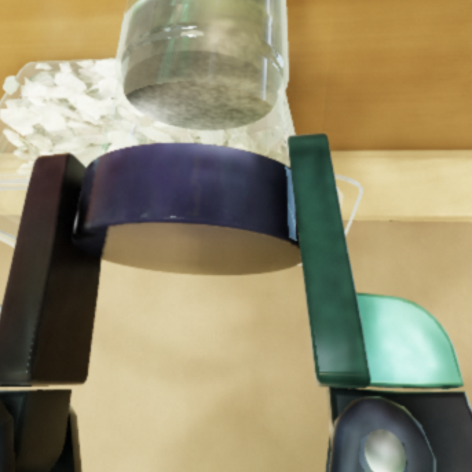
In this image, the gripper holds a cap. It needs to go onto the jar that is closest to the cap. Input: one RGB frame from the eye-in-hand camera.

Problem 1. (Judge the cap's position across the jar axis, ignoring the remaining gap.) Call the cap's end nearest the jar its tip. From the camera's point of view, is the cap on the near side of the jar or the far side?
The near side.
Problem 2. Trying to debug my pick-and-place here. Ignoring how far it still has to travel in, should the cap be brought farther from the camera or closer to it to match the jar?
Farther
